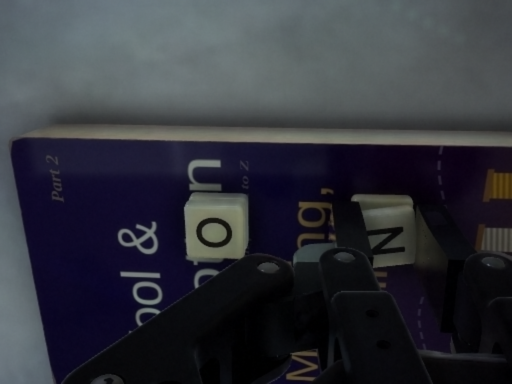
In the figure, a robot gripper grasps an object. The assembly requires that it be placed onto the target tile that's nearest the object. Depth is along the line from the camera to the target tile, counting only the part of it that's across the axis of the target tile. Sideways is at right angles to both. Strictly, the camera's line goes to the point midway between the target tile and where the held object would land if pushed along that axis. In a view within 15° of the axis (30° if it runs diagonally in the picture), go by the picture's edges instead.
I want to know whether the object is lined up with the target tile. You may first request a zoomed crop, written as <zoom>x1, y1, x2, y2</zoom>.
<zoom>340, 170, 460, 290</zoom>
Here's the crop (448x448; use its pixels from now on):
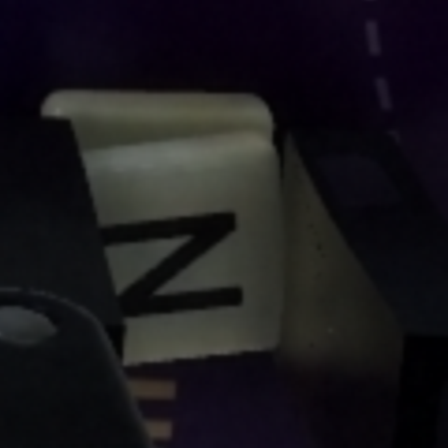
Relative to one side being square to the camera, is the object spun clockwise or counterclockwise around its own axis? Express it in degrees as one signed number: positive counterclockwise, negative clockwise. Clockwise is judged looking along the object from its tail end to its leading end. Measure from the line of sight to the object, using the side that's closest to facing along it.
-10
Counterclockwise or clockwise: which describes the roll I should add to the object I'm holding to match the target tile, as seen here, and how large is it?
Clockwise, 10°.
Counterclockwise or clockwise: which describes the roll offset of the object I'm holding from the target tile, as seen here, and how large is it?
Counterclockwise, 10°.
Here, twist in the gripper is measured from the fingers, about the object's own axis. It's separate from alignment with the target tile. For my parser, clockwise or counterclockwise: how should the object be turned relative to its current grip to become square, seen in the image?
clockwise
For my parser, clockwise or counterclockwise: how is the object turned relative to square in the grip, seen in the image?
counterclockwise
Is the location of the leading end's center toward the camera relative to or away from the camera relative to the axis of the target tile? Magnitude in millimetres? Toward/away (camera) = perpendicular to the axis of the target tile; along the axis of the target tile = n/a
away, 2.4 mm
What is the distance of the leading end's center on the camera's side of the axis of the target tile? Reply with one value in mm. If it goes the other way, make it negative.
-2.4
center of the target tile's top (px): [153, 212]
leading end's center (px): [164, 241]
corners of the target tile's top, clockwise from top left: [46, 107], [279, 111], [256, 314], [33, 309]
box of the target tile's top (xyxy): [33, 107, 279, 314]
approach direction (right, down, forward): [0.07, -0.37, 0.93]
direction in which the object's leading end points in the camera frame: [0.09, -0.38, 0.92]
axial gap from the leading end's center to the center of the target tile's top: 1.0 mm
